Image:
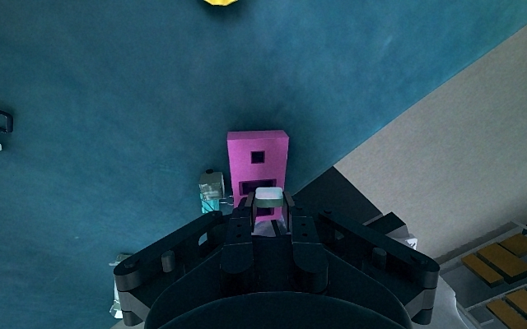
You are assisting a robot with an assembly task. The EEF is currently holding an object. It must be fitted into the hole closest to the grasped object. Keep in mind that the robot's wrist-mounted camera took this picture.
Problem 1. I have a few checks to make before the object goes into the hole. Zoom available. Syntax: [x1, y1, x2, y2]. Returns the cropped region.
[220, 150, 320, 250]
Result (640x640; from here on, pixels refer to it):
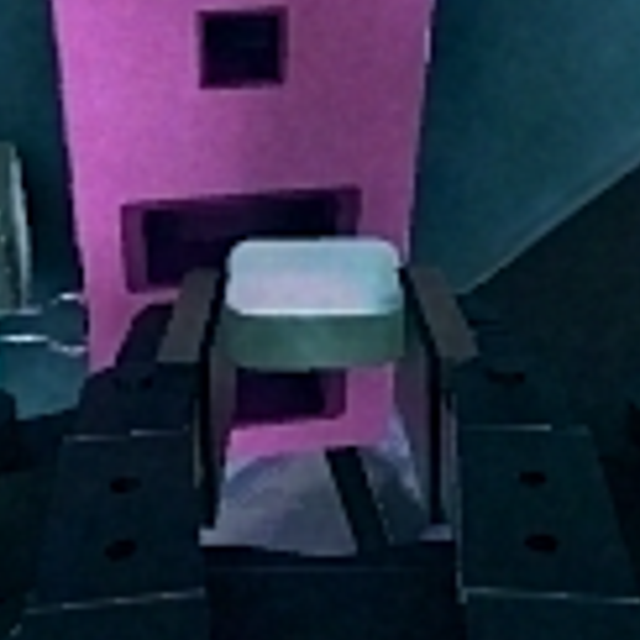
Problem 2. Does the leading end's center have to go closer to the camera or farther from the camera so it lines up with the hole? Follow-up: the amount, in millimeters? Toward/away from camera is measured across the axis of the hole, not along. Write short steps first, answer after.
Leading end at (313, 265), hole at (242, 239)
Gap along the axis ≈ 7.7 mm
Pushed straight in, it lands at (305, 236)
Its miss has a component of 11.8 px farther from the camera
Scale that way ≈ 4.61 px/mm
Offset = 11.8 / 4.61 = 2.6 mm
Final answer: closer, 2.6 mm
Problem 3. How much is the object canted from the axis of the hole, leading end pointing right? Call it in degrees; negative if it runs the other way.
+8
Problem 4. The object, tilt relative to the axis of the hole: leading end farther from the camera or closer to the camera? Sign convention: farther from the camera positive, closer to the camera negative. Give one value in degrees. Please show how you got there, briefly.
If it were straight, the object would be seen about 41° from end-on
It's seen about 29° from end-on
Its rear end leans 41 - 29 = 12° closer to the camera, so its leading end points farther from the camera
Final answer: +12
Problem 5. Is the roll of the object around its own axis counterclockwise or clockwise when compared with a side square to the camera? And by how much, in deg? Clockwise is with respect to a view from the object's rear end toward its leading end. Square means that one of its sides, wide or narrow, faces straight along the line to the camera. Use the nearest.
0 deg
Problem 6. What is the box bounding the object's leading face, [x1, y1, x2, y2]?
[233, 238, 392, 292]
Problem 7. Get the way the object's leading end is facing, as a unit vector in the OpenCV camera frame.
[0.03, -0.33, 0.94]
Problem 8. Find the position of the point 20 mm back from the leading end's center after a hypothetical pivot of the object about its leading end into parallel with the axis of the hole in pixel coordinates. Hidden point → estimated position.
(338, 353)
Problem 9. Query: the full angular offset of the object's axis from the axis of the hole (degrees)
15 deg
